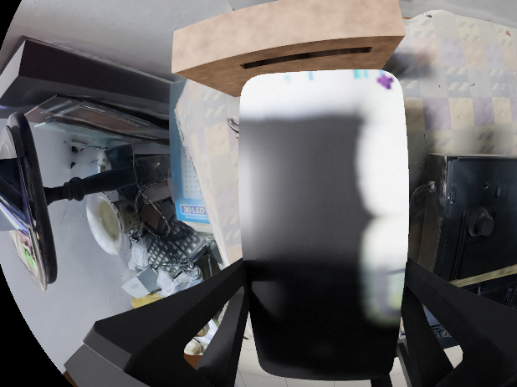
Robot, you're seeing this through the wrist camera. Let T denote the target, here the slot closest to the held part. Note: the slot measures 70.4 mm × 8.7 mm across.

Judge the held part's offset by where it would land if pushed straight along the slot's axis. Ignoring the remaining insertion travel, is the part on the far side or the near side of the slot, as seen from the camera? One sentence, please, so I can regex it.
It is on the near side.

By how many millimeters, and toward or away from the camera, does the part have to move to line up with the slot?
18.1 mm away from the camera.

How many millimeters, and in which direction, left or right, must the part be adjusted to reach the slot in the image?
6.3 mm, left

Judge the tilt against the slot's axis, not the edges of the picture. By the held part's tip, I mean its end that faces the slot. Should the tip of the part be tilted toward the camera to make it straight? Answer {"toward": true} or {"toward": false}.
{"toward": true}

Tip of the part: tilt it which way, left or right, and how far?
5° to the left

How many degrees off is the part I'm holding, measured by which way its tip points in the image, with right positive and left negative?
5°
